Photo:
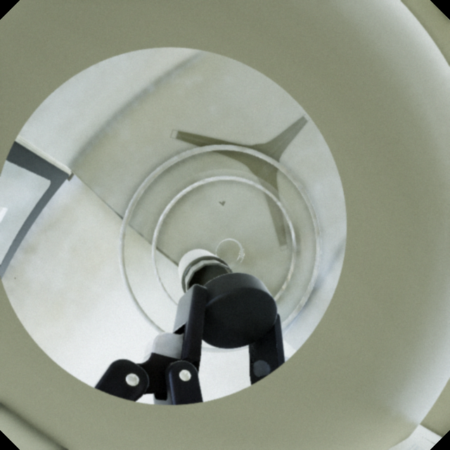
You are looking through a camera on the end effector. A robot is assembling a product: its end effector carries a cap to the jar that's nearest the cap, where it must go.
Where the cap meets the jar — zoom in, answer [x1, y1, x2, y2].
[130, 230, 270, 370]
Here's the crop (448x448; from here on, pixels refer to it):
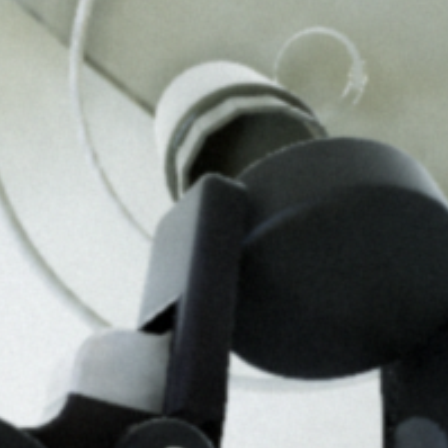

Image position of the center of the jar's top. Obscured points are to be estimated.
(264, 185)

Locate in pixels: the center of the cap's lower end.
(323, 235)

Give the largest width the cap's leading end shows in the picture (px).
241 px

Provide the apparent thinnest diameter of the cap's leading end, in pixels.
178 px

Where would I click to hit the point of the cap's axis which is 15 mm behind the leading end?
(344, 292)

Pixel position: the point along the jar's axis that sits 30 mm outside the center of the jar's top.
(298, 231)

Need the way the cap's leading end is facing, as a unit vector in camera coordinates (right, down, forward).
[-0.20, -0.30, 0.93]

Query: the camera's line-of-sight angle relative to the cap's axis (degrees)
41°

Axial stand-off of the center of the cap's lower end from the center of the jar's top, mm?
33.0 mm

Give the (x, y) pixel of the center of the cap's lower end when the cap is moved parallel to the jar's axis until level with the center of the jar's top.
(281, 185)

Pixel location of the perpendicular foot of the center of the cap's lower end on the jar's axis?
(302, 237)

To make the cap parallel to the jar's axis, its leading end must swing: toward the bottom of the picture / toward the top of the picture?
Down

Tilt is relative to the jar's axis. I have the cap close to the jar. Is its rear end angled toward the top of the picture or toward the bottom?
Bottom

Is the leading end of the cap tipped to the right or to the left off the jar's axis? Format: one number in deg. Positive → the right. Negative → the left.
+3

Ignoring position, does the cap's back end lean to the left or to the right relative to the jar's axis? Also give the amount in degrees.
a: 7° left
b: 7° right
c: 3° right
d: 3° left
d

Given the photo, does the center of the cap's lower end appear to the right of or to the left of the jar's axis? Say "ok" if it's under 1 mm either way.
Right

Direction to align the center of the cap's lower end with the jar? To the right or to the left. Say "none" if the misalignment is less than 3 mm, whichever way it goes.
Left
